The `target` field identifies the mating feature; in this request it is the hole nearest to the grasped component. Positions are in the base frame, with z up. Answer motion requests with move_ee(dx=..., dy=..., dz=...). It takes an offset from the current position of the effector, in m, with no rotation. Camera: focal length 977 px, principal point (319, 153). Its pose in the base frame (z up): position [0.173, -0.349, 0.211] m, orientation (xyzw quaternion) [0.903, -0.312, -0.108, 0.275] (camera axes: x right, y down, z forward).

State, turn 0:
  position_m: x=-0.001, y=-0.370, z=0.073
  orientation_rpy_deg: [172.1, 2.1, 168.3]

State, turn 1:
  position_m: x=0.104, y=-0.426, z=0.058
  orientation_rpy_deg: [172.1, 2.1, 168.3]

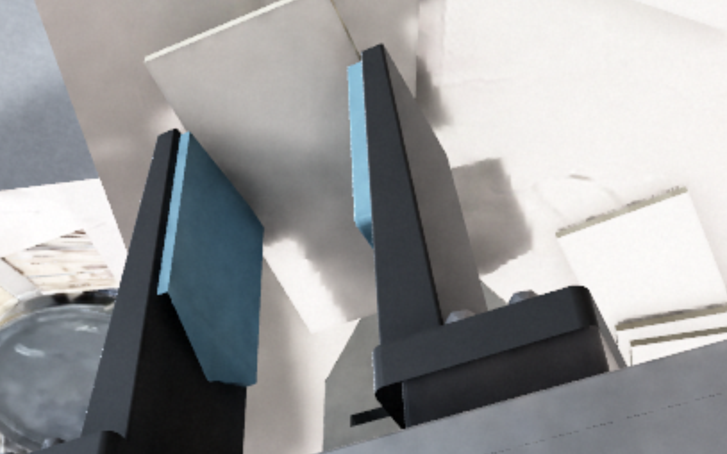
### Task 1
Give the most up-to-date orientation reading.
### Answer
[172.1, 2.1, 168.3]

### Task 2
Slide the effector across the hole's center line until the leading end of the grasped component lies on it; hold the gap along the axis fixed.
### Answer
move_ee(dx=-0.001, dy=0.000, dz=0.005)
